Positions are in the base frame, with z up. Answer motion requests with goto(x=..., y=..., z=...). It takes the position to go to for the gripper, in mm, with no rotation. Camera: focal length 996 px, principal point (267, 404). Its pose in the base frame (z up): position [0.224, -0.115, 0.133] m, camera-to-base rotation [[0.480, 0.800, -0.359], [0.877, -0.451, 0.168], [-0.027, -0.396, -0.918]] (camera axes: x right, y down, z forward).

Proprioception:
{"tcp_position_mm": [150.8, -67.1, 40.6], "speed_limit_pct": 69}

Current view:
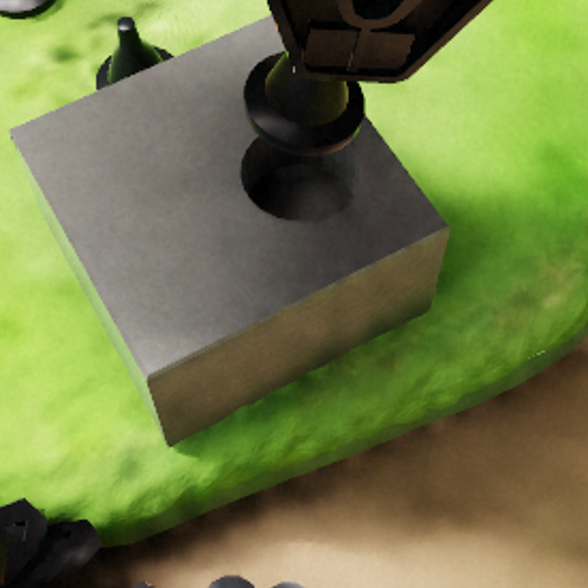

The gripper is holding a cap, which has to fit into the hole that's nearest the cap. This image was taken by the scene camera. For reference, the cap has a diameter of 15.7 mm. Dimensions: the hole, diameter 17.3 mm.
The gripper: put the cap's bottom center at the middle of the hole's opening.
goto(x=149.4, y=-66.5, z=26.1)

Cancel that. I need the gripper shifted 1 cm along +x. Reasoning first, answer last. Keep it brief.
Now at [150.8, -67.1, 40.6]
Move by [10.0, 0.0, 0.0]
x: 150.8 + 10.0 = 160.8
y: -67.1 + 0.0 = -67.1
z: 40.6 + 0.0 = 40.6
=> goto(x=160.8, y=-67.1, z=40.6)
